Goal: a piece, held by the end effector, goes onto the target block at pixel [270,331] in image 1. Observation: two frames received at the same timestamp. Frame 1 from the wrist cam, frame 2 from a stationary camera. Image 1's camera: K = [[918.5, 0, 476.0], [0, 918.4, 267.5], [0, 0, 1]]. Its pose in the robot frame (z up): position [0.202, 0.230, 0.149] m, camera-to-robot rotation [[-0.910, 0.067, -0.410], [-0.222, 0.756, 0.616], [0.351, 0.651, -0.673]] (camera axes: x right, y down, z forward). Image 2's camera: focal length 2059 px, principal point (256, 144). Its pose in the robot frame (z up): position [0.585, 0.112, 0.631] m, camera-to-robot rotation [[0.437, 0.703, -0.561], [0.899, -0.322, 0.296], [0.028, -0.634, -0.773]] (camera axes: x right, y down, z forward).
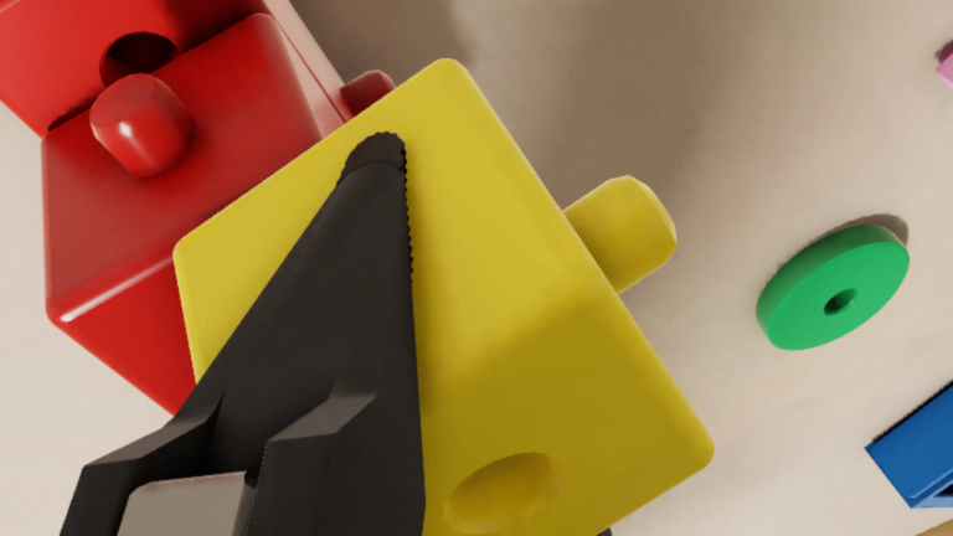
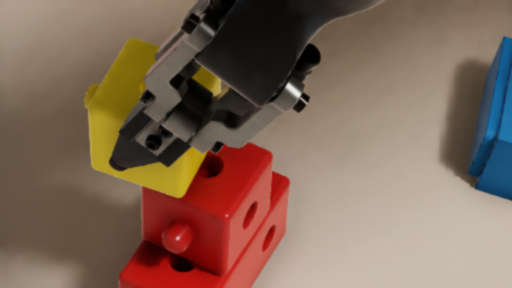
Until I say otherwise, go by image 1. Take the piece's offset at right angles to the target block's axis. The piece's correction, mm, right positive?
-16.5 mm

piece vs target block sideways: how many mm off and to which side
16.5 mm, right

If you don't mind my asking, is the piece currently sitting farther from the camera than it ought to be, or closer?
closer

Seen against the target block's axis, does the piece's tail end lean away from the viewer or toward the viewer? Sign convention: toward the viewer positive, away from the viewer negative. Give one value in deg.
1

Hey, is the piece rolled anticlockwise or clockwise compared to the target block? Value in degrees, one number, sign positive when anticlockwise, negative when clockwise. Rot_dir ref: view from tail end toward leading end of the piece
5

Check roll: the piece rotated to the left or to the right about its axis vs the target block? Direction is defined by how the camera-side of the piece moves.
left
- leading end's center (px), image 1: (391, 240)
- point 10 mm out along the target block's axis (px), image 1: (288, 394)
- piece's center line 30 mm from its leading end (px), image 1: (484, 449)
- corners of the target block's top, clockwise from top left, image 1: (46, 328), (321, 164), (449, 333), (230, 461)
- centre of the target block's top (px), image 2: (207, 163)
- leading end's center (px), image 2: (156, 149)
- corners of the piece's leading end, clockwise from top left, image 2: (131, 99), (221, 129), (181, 201), (89, 170)
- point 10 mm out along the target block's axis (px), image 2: (208, 145)
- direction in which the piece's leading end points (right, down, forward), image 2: [-0.03, 0.62, 0.78]
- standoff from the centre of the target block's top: 1.7 mm
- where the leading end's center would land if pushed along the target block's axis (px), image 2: (156, 152)
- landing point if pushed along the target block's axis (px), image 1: (387, 231)

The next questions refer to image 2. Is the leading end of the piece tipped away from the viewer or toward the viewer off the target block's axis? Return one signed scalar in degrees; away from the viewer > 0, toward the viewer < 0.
1
